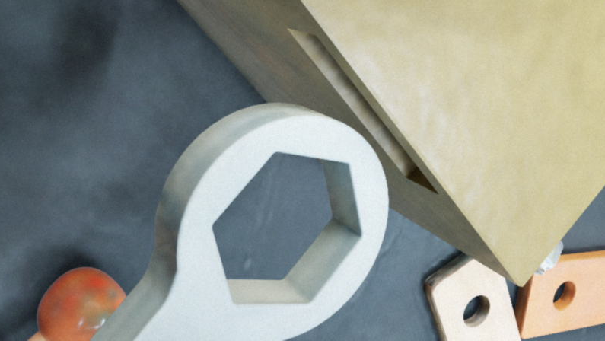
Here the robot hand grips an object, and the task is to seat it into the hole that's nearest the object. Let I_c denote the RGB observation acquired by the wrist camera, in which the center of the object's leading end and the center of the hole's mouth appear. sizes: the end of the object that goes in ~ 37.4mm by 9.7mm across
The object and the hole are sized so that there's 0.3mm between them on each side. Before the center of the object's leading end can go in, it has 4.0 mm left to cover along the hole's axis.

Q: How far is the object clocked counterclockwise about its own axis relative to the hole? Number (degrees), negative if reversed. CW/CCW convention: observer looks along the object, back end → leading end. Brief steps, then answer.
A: Across its leading end, its midline runs from [325, 106] to [373, 158]
Matched to the hole, that would run from [323, 105] to [375, 159]
So it's rolled about 4° clockwise
=> -4
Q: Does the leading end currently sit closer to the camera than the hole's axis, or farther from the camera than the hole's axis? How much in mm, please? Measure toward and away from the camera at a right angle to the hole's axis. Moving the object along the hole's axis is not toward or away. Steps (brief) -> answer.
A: Leading end at [350, 133], hole at [366, 115]
Gap along the axis ≈ 4.0 mm
Pushed straight in, it lands at [366, 116]
Its miss has a component of 0.7 px farther from the camera
Scale that way ≈ 1.4 px/mm
Offset = 0.7 / 1.4 = 0.5 mm
=> Farther, 0.5 mm
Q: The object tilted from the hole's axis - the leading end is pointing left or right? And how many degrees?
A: Left, 5 deg
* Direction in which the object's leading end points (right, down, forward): [0.61, -0.76, 0.22]
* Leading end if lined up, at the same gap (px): [350, 132]
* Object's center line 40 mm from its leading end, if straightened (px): [174, 318]
